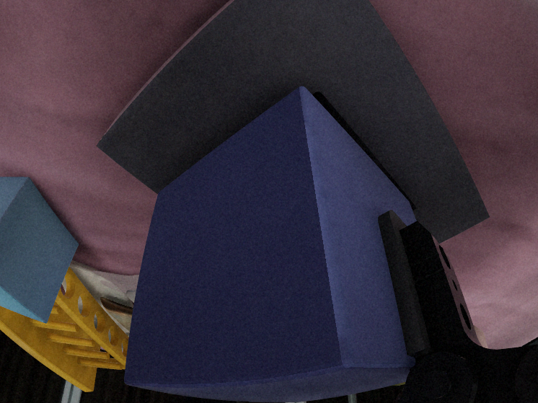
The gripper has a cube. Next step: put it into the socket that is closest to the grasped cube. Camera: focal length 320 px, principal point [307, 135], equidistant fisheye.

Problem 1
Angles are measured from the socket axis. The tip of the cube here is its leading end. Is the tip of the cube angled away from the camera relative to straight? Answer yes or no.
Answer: no
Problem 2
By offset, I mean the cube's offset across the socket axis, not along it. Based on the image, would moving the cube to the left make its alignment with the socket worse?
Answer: Yes
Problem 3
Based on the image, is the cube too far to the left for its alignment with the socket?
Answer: Yes
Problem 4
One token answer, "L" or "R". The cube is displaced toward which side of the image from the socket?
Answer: L
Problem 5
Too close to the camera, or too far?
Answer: Too close.
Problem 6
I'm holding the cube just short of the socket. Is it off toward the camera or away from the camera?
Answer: It's off toward the camera.
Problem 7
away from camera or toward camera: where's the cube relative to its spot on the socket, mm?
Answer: toward camera, 7.8 mm
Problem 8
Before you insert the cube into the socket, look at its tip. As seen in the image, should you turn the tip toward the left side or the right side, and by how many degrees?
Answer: The right side, 4 degrees
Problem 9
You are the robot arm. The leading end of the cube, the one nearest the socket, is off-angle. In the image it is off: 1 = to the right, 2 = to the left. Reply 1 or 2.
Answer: 2
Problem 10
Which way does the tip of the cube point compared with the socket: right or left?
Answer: Left
